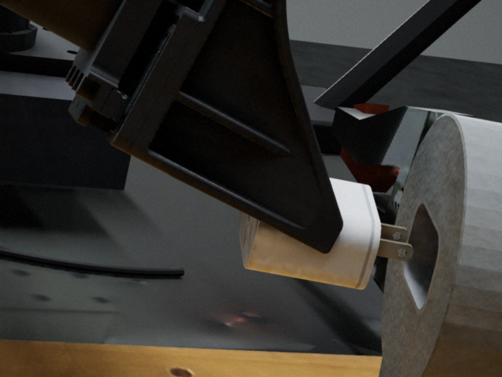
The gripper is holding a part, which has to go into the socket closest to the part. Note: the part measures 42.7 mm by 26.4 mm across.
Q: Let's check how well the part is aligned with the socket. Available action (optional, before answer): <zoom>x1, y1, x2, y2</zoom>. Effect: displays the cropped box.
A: <zoom>260, 130, 480, 350</zoom>
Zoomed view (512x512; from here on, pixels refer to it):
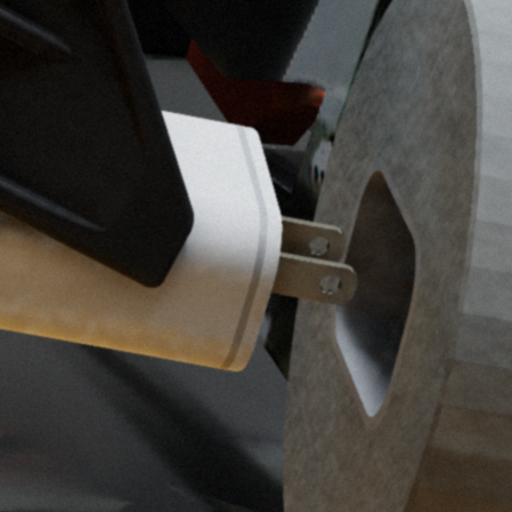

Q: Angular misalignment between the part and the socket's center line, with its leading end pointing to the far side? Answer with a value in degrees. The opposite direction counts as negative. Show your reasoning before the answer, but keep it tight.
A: Leading end at (349, 267)
20 mm back along its center line: (222, 244)
If it were straight, that would be at (221, 244)
The difference has a component of 0.3 px to the near side
At about 1.36 px/mm, that's 0.3 / 1.36 = 0.2 mm
Its tail end leans asin(0.2 / 20) = 1° that way, so its leading end points to the far side
=> +1

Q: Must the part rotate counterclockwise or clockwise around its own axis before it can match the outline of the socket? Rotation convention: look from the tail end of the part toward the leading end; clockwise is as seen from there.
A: Counterclockwise

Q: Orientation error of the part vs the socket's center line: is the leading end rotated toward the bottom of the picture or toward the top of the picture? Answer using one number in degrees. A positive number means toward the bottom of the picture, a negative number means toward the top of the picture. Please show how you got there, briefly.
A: Leading end at (349, 267)
20 mm back along its center line: (222, 244)
If it were straight, that would be at (221, 244)
The difference has a component of 1.0 px toward the top of the picture
At about 6.66 px/mm, that's 1.0 / 6.66 = 0.2 mm
Its tail end leans asin(0.2 / 20) = 1° that way, so its leading end points toward the bottom of the picture
=> +1

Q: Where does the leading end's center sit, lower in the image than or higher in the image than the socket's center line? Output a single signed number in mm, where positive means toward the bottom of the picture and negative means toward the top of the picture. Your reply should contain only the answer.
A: -2.9

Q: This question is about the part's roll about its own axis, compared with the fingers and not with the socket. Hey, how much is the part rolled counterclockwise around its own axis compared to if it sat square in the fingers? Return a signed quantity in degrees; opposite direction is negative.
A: -19

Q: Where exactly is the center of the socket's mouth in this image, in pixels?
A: (374, 291)

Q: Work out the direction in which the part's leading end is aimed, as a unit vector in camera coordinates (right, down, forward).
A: [0.97, 0.18, 0.16]

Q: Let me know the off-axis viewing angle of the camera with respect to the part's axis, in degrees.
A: 76

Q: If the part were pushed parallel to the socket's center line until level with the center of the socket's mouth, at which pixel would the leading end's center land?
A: (378, 272)
